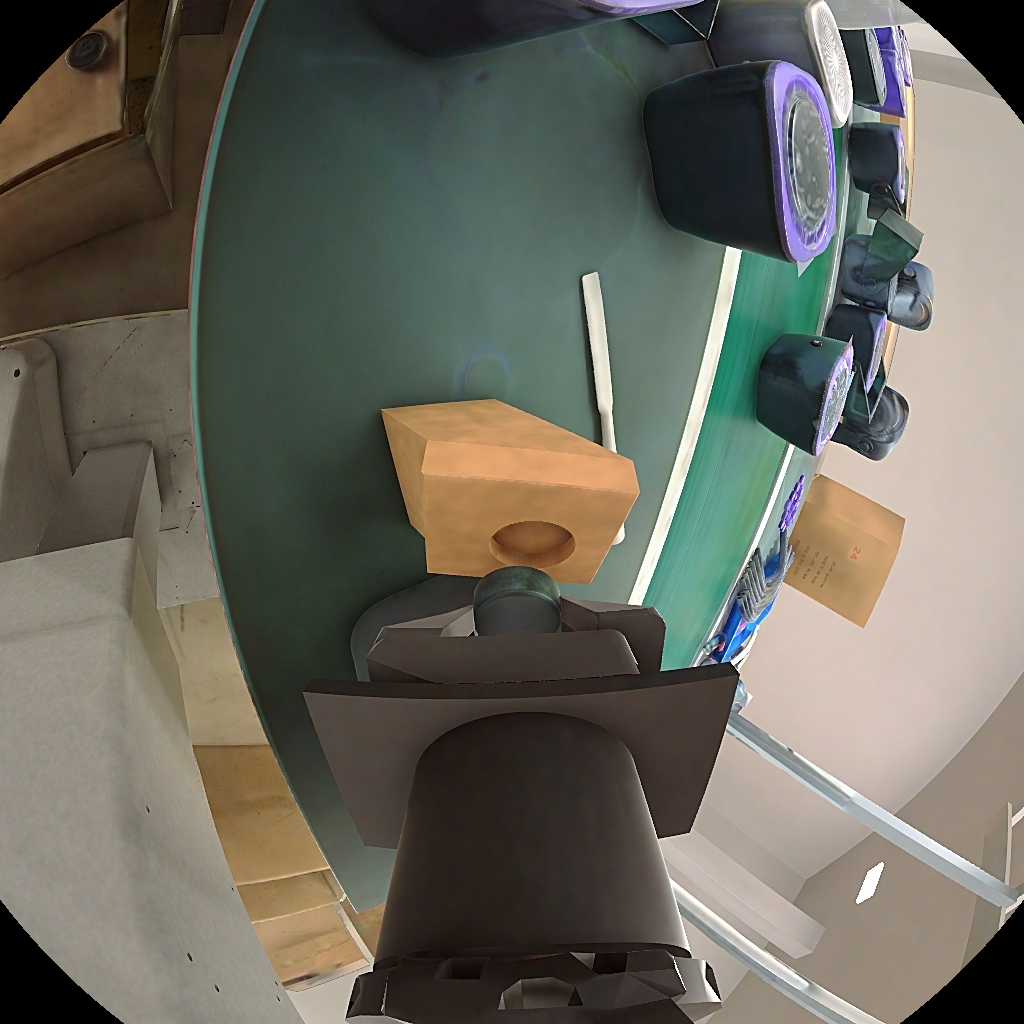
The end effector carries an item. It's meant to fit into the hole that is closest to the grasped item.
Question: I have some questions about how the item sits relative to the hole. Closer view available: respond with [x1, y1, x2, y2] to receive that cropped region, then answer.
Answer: [430, 490, 630, 690]
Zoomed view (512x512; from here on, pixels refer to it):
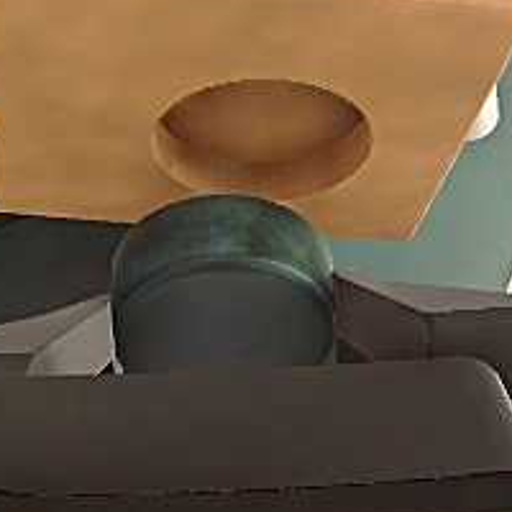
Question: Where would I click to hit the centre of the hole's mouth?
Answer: (262, 145)
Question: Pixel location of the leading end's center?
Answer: (222, 273)
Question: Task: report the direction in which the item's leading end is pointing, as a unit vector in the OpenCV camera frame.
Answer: [-0.01, -0.58, 0.81]
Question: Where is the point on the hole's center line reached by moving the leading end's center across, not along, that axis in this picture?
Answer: (263, 258)
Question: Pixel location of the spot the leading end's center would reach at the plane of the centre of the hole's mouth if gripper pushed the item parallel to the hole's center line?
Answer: (223, 162)
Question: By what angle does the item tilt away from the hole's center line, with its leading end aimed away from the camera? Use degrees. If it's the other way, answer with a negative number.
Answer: 16
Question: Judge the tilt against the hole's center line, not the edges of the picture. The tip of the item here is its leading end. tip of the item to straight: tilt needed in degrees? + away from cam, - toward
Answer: -16°
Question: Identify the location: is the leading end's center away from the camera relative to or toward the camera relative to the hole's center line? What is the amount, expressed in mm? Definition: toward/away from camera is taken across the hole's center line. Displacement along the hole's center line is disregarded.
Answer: Away, 6 mm
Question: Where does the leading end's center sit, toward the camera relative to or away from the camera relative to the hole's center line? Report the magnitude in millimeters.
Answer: Away, 6 mm
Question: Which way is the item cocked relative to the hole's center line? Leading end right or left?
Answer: Left
